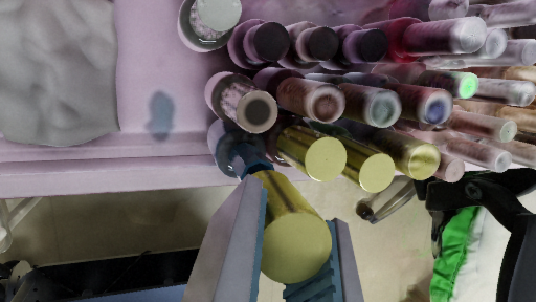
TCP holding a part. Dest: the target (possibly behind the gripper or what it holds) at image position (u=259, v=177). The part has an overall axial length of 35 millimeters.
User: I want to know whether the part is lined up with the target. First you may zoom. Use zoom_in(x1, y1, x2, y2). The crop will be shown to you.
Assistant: zoom_in(150, 130, 310, 290)
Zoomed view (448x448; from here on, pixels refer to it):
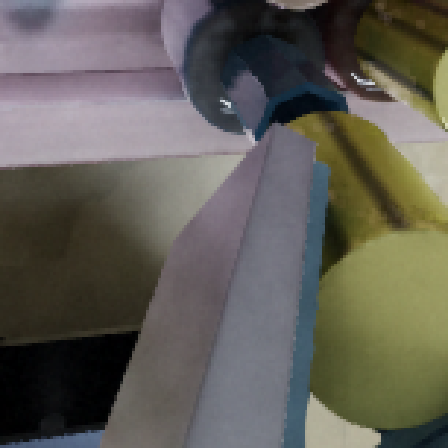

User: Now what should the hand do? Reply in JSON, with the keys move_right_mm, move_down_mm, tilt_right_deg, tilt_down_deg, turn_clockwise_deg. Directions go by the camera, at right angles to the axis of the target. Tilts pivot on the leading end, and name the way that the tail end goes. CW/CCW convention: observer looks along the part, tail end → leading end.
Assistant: {"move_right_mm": 3.6, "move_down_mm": 1.1, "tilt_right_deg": 3, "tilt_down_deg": 2, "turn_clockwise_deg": 0}

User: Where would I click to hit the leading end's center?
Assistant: (324, 188)

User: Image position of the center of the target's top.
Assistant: (305, 133)

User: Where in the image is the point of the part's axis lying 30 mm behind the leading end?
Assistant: (391, 305)

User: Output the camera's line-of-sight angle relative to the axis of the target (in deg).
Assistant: 24.9 degrees

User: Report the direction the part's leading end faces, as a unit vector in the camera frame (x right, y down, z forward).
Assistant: [-0.22, -0.24, 0.95]

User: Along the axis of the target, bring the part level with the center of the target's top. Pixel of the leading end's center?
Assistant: (283, 128)

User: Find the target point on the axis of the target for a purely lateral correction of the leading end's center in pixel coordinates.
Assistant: (351, 193)
